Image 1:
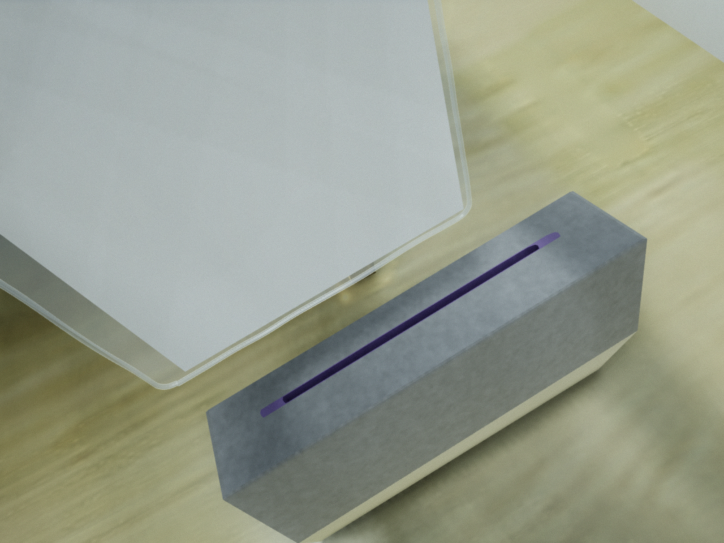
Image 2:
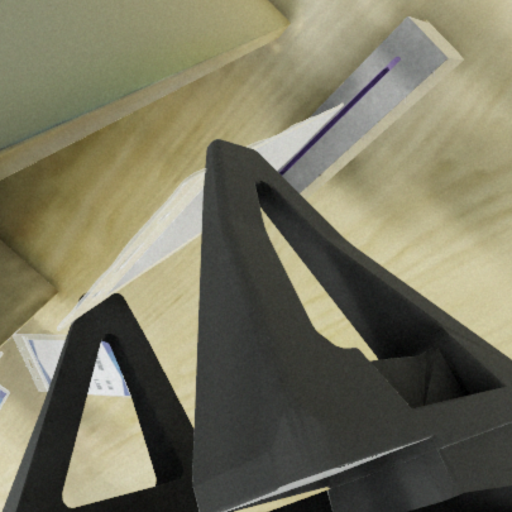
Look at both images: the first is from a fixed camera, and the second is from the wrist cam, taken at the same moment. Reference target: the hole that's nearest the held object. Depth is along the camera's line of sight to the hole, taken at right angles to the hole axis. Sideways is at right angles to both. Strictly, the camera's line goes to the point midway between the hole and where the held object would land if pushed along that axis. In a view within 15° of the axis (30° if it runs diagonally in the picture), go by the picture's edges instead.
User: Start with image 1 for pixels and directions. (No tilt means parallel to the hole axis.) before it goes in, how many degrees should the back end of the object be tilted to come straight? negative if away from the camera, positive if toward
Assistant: -6°
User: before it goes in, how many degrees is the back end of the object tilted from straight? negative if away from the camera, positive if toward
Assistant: +6°
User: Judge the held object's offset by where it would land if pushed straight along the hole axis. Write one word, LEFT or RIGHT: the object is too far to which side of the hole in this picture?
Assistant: LEFT
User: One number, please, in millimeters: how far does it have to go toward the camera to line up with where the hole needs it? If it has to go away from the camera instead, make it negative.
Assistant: -3.9 mm
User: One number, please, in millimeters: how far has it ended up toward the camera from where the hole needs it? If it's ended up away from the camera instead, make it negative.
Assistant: +3.9 mm
